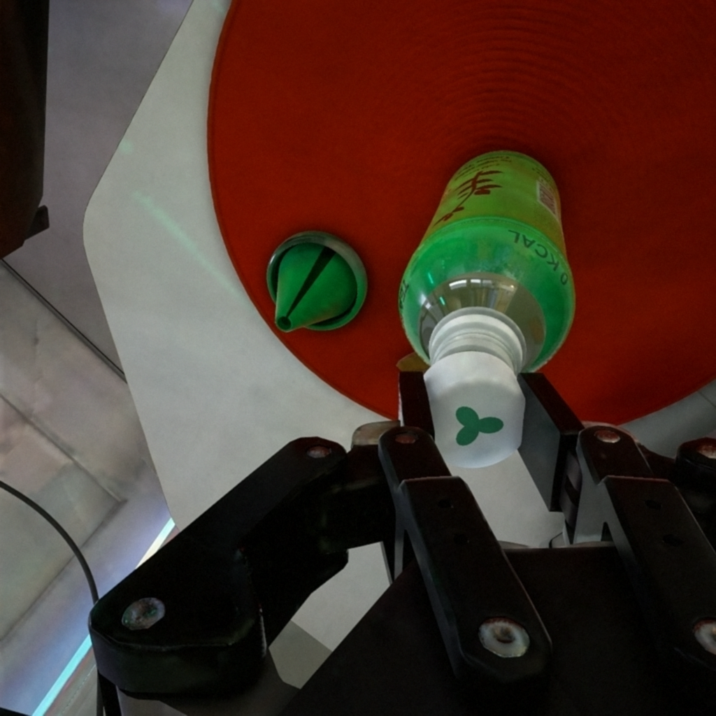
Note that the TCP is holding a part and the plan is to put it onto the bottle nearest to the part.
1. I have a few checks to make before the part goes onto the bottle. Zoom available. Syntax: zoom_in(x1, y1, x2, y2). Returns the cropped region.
zoom_in(400, 290, 590, 480)
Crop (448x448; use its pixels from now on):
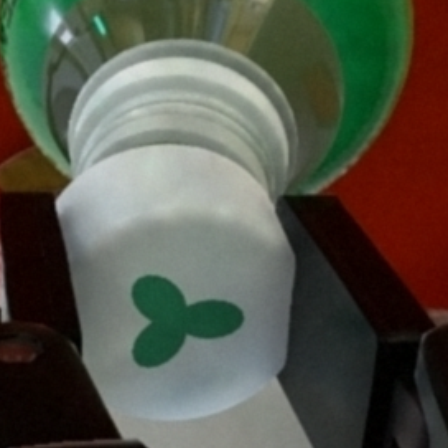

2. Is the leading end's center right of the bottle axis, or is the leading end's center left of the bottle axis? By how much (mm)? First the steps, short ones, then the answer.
Leading end at [157, 249], bottle at [169, 212]
Gap along the axis ≈ 11.5 mm
Pushed straight on, it lands at [165, 202]
Its miss has a component of 5.8 px left
Scale that way ≈ 7.61 px/mm
Offset = 5.8 / 7.61 = 0.8 mm
So: left, 0.8 mm

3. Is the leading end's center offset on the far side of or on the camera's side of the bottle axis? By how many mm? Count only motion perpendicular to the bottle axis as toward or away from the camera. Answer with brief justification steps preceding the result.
Leading end at [157, 249], bottle at [169, 212]
Gap along the axis ≈ 11.5 mm
Pushed straight on, it lands at [165, 202]
Its miss has a component of 9.3 px towards the camera
Scale that way ≈ 6.38 px/mm
Offset = 9.3 / 6.38 = 1.5 mm
So: camera's side, 1.5 mm

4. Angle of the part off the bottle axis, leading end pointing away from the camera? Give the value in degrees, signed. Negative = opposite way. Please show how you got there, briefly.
Leading end at [157, 249]
10 mm back along its center line: [170, 291]
If it were straight, that would be at [150, 294]
The difference has a component of 4.7 px towards the camera
At about 6.83 px/mm, that's 4.7 / 6.83 = 0.7 mm
Its tail end leans asin(0.7 / 10) = 4° that way, so its leading end points away from the camera
So: 4

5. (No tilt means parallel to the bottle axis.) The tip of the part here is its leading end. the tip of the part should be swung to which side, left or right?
right

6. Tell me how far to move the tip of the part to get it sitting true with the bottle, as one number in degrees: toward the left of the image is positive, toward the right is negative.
-13°

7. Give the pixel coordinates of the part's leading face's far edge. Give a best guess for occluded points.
[143, 349]

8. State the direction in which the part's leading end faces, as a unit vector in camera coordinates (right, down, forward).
[0.01, -0.45, 0.89]

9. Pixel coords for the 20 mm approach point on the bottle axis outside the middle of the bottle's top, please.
[156, 297]

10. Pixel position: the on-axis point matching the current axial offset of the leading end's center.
[162, 259]
